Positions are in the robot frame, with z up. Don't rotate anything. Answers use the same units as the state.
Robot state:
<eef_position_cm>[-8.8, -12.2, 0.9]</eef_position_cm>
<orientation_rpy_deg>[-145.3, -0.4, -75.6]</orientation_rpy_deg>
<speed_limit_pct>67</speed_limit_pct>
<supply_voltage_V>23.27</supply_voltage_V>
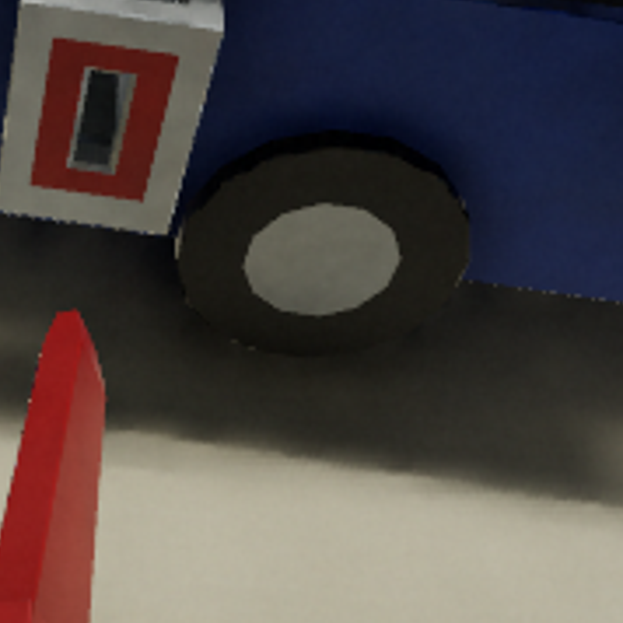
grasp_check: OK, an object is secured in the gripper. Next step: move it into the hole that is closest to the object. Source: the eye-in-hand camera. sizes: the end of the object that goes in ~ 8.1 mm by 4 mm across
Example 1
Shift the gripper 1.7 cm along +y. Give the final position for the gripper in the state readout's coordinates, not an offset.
[-8.8, -10.5, 0.9]
